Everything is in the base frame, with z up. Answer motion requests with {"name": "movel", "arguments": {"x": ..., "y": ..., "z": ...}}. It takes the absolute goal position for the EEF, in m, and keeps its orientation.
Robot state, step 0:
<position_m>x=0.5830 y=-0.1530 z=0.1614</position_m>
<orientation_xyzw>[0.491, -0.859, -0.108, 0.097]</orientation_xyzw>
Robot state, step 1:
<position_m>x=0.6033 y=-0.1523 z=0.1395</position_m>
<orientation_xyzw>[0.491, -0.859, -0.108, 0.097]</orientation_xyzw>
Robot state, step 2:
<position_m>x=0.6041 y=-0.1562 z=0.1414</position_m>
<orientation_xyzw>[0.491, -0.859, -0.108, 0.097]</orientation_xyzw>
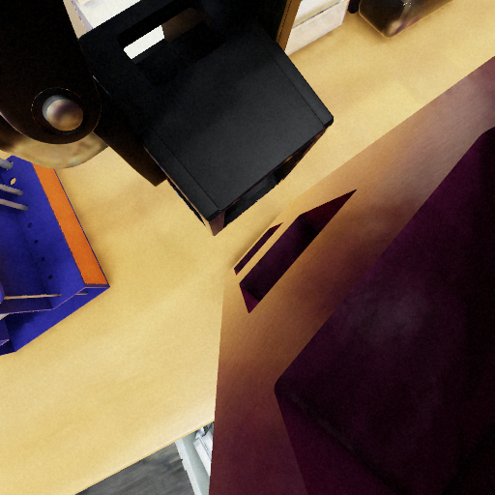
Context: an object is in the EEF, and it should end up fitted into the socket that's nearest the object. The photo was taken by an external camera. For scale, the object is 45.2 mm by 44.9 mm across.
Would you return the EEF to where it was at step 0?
{"name": "movel", "arguments": {"x": 0.5830, "y": -0.1530, "z": 0.1614}}
